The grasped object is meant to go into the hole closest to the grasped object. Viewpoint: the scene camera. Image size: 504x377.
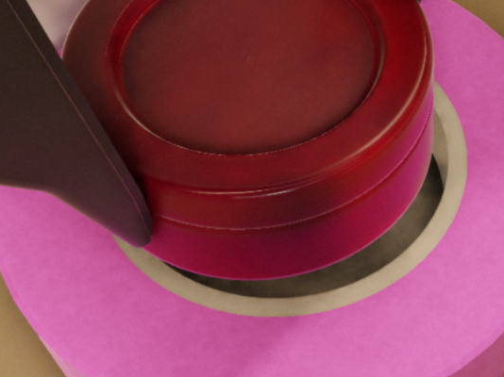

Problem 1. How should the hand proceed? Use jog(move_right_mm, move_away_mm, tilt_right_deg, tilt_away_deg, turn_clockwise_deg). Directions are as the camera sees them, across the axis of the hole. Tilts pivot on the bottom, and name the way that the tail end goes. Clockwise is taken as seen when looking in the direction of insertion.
jog(2.3, 2.0, 1, -1, 0)
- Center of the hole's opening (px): (284, 153)
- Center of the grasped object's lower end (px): (264, 135)
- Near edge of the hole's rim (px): (306, 296)
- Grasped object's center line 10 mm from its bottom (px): (255, 84)
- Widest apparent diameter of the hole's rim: 332 px
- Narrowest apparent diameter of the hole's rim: 262 px
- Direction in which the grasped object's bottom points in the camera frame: [-0.02, 0.54, 0.84]
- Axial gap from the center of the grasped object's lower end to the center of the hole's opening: 7 mm
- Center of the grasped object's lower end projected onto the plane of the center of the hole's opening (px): (269, 167)
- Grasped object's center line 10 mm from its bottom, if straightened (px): (256, 85)
